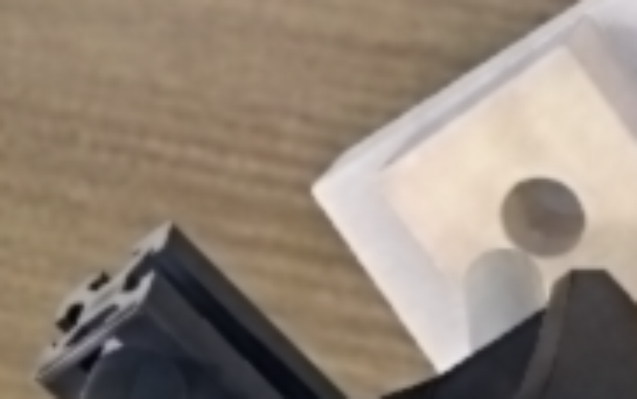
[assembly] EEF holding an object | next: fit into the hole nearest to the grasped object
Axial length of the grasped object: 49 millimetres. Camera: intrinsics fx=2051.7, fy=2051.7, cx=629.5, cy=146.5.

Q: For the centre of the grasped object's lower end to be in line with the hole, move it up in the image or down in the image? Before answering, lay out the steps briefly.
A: Leading end at [502, 284], hole at [542, 218]
Gap along the axis ≈ 16.0 mm
Pushed straight in, it lands at [534, 233]
Its miss has a component of 15.0 px down in the image
Scale that way ≈ 8.14 px/mm
Offset = 15.0 / 8.14 = 1.8 mm
Final answer: Up
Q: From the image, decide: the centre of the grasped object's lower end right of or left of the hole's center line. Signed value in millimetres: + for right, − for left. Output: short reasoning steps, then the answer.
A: Leading end at [502, 284], hole at [542, 218]
Gap along the axis ≈ 16.0 mm
Pushed straight in, it lands at [534, 233]
Its miss has a component of 8.2 px left
Scale that way ≈ 8.49 px/mm
Offset = 8.2 / 8.49 = 1.0 mm
Final answer: -1.0
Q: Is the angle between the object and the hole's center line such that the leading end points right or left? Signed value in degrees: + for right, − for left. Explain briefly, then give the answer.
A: Leading end at [502, 284]
10 mm back along its center line: [509, 327]
If it were straight, that would be at [480, 320]
The difference has a component of 28.3 px right
At about 9.42 px/mm, that's 28.3 / 9.42 = 3.0 mm
Its tail end leans asin(3.0 / 10) = 17° that way, so its leading end points left
Final answer: -17
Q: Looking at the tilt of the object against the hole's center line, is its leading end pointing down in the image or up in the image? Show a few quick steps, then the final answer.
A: Leading end at [502, 284]
10 mm back along its center line: [509, 327]
If it were straight, that would be at [480, 320]
The difference has a component of 7.0 px down in the image
At about 8.91 px/mm, that's 7.0 / 8.91 = 0.8 mm
Its tail end leans asin(0.8 / 10) = 5° that way, so its leading end points up in the image
Final answer: Up
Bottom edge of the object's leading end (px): [503, 320]
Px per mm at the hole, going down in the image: 8.2
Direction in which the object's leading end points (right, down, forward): [-0.13, -0.38, 0.91]
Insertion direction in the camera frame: [0.17, -0.31, 0.94]
